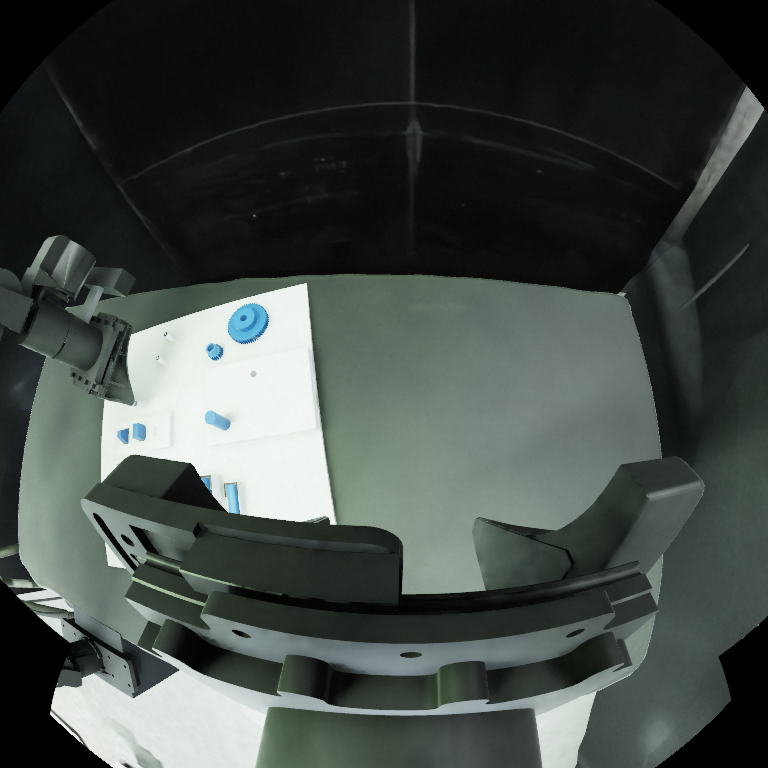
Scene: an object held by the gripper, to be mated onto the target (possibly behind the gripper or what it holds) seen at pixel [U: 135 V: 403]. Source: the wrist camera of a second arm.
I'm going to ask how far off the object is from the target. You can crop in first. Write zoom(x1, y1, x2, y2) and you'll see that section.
zoom(80, 350, 180, 450)
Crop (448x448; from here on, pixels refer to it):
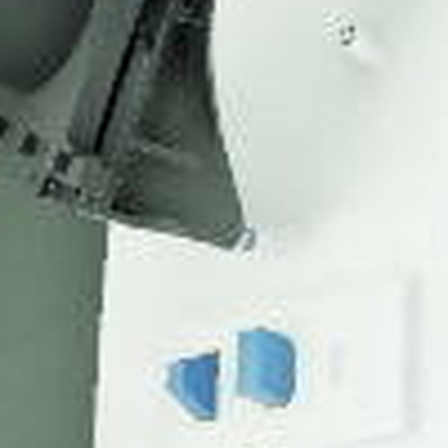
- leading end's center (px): [230, 232]
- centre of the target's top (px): [247, 239]
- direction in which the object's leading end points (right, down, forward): [-0.01, 0.50, 0.87]
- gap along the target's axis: 6.4 mm
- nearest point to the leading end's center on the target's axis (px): [235, 233]
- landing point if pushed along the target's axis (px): [242, 238]

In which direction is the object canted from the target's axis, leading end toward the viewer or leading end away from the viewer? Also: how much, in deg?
Hard to tell from this view: somewhere between 20° toward and 14° away. A closer look or another angle would help.

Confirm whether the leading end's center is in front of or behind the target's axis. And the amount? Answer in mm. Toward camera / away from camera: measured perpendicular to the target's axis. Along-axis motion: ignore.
Hard to tell from this view: somewhere between 1.0 mm behind and 11.0 mm behind. I'd look again from closer, or from another side.
